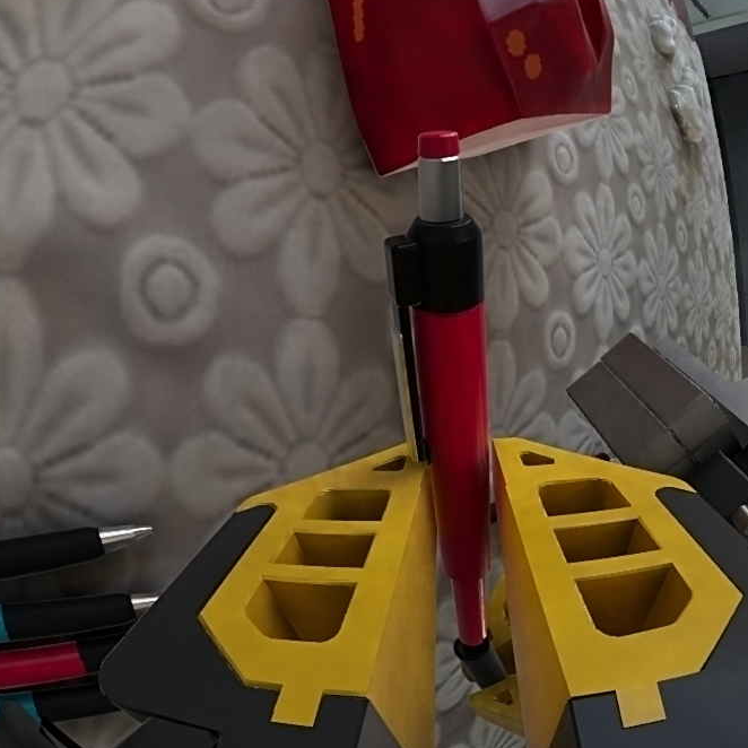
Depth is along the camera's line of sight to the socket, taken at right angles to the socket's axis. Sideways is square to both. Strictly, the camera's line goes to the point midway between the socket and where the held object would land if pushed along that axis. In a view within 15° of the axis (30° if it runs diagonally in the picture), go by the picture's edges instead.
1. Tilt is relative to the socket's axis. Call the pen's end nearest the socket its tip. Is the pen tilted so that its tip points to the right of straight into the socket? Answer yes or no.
no

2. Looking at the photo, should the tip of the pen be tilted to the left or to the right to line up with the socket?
To the right.

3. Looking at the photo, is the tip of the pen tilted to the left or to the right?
To the left.

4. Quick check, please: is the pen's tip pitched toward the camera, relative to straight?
No

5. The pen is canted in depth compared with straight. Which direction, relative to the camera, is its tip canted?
Away from the camera

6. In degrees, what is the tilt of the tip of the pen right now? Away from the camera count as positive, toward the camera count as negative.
+7°

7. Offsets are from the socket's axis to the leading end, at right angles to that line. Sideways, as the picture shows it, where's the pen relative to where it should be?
Too far right

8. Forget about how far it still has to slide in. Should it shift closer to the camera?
No

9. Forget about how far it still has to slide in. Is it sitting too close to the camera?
Yes

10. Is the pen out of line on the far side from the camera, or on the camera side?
On the camera side, 3.1 mm.
